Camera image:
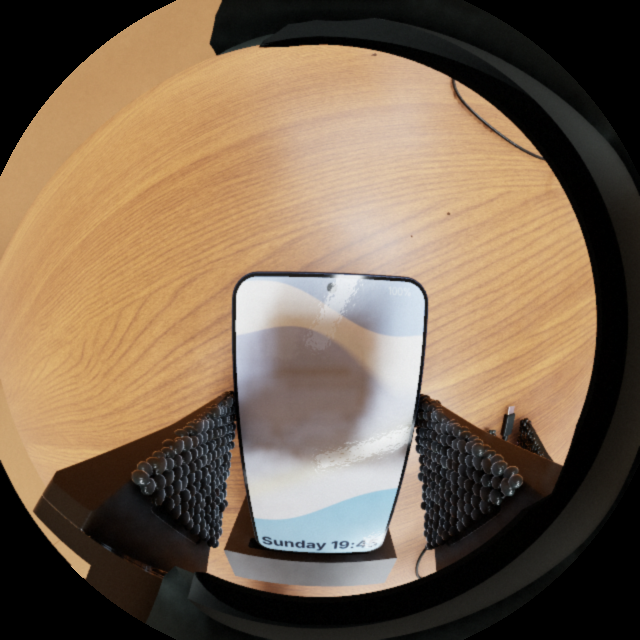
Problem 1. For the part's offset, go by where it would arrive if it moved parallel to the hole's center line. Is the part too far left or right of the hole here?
right
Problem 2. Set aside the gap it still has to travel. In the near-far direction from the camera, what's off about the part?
It's too near the camera.
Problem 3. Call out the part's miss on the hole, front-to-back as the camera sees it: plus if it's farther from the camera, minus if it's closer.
-2 mm
